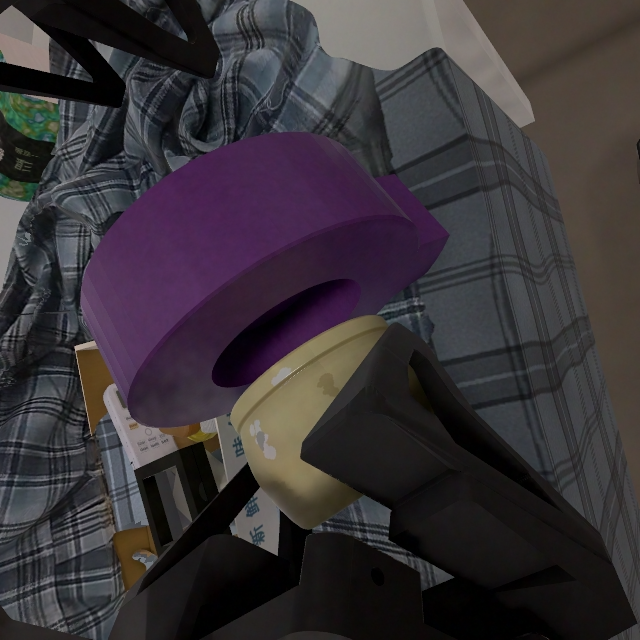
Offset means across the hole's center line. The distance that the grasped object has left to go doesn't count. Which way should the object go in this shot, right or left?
It should go right.
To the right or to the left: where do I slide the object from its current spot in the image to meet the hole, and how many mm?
To the right, 1.3 mm
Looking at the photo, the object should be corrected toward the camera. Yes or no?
No
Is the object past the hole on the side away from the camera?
No
